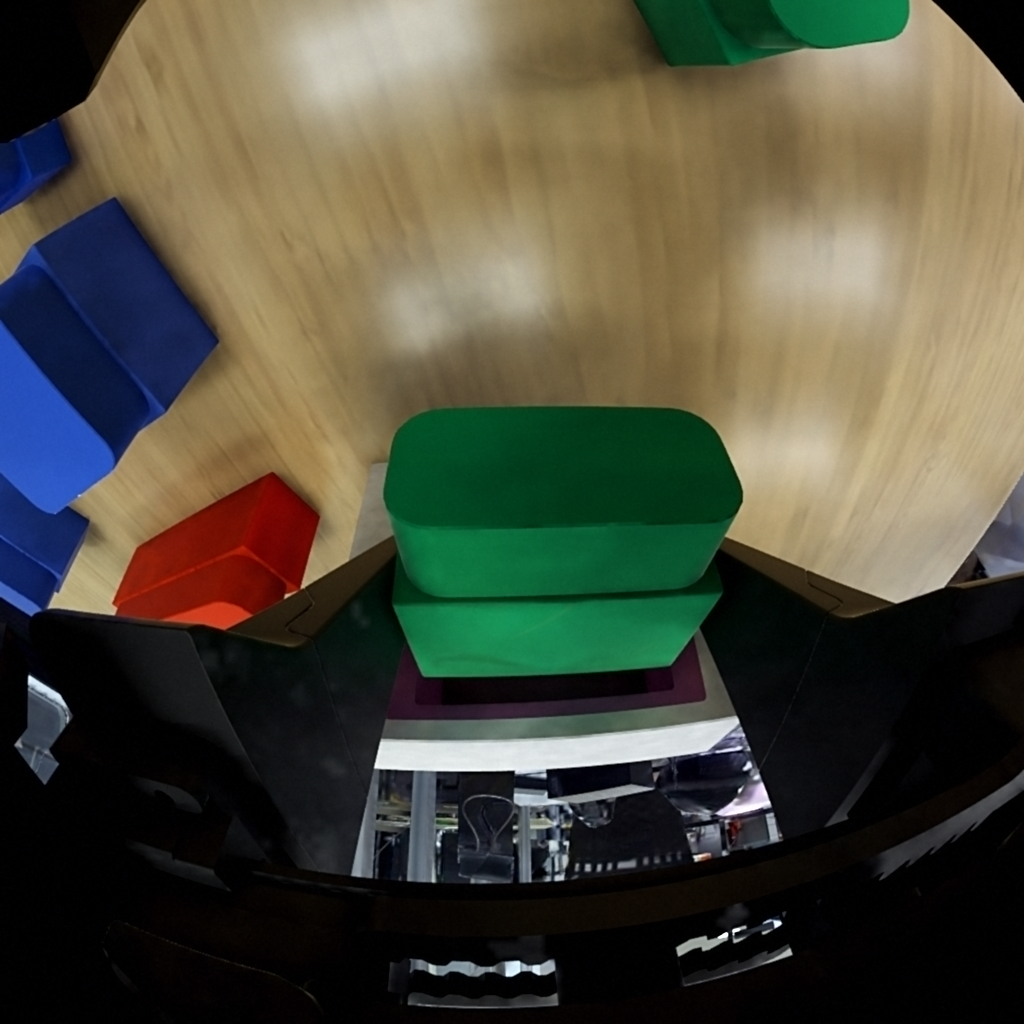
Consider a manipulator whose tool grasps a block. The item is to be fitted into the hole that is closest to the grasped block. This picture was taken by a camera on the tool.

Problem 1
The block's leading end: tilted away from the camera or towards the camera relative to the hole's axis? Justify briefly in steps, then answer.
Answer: If it were straight, the block would be seen about 28° from end-on
It's seen about 27° from end-on
Its back end leans 28 - 27 = 1° towards the camera, so its leading end points away from the camera
Answer: away
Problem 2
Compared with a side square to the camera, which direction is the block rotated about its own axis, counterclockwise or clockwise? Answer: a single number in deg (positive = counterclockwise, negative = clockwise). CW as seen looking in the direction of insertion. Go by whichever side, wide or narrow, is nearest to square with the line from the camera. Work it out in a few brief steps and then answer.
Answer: Across its leading end, its midline runs from (424, 621) to (661, 612)
Square to the camera, that would run from (428, 600) to (663, 633)
So it's rolled about 11° counterclockwise
Answer: 11
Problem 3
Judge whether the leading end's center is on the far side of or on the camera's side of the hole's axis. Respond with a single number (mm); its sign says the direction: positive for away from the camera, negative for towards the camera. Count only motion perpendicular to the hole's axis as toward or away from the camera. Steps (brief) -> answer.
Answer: Leading end at (545, 618), hole at (541, 640)
Gap along the axis ≈ 5.3 mm
Pushed straight in, it lands at (546, 628)
Its miss has a component of 11.9 px away from the camera
Scale that way ≈ 3.31 px/mm
Offset = 11.9 / 3.31 = 3.6 mm
Answer: 3.6
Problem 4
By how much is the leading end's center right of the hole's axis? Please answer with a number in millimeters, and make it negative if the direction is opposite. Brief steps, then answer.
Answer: Leading end at (545, 618), hole at (541, 640)
Gap along the axis ≈ 5.3 mm
Pushed straight in, it lands at (546, 628)
Its miss has a component of 5.0 px right
Scale that way ≈ 3.74 px/mm
Offset = 5.0 / 3.74 = 1.3 mm
Answer: 1.3
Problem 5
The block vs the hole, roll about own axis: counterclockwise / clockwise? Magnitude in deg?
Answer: counterclockwise, 1 degree
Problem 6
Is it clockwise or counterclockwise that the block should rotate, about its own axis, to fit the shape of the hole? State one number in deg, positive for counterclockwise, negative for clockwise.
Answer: -1
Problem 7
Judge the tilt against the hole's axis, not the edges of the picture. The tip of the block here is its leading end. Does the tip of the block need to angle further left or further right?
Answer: Further right
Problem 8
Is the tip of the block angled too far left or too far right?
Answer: Too far left
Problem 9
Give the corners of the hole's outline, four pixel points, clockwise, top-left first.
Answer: (423, 591), (652, 576), (675, 689), (414, 704)
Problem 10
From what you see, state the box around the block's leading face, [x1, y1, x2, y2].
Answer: [421, 564, 672, 677]
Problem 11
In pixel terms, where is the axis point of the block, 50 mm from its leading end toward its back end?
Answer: (563, 491)
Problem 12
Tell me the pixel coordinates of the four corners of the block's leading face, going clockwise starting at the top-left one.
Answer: (428, 570), (650, 564), (672, 666), (421, 677)
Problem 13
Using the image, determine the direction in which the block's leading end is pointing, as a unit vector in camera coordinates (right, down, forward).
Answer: [-0.01, 0.63, 0.78]
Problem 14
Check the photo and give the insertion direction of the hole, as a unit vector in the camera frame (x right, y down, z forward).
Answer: [0.08, 0.65, 0.75]
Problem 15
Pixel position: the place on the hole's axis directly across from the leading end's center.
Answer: (541, 631)
